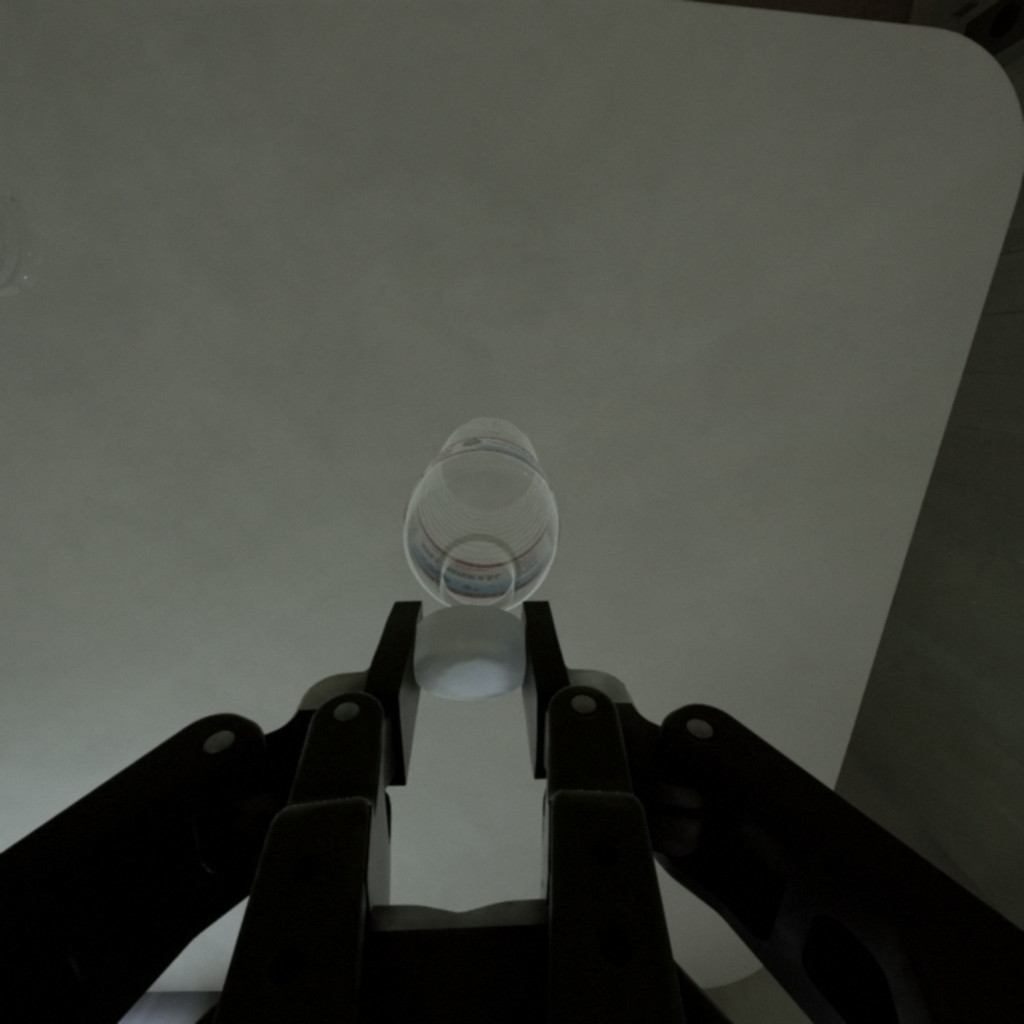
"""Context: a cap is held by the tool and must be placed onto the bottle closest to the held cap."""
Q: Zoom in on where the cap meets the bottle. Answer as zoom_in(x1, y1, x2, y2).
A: zoom_in(340, 500, 580, 740)
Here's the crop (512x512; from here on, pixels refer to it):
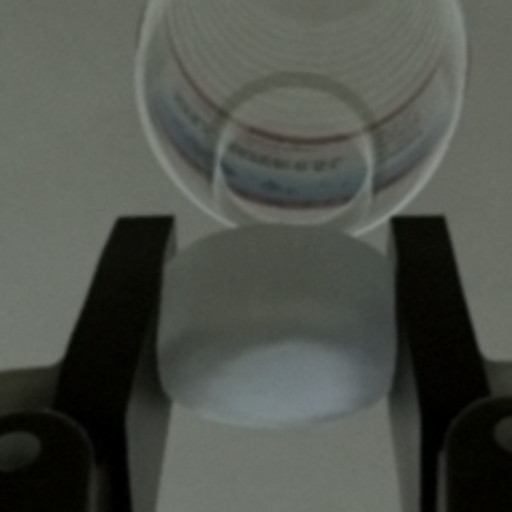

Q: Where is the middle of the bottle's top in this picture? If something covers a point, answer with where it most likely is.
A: (292, 190)

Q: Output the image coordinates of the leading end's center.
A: (280, 287)

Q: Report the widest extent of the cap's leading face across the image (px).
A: 242

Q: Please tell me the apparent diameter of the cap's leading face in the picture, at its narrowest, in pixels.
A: 123

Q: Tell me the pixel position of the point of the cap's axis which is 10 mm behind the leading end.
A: (278, 367)

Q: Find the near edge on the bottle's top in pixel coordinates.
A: (298, 116)

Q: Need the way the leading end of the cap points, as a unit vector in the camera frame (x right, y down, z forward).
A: [-0.03, -0.72, 0.69]

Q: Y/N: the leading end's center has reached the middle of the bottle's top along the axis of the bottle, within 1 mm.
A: no

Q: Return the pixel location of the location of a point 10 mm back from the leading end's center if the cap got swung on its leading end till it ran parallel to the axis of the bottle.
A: (277, 336)

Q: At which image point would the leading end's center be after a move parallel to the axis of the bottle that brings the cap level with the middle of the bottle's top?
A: (288, 191)

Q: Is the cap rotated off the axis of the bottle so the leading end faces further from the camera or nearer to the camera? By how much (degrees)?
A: 29° nearer

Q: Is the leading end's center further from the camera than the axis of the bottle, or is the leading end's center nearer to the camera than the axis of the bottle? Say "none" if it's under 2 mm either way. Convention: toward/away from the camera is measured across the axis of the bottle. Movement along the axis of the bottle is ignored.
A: none
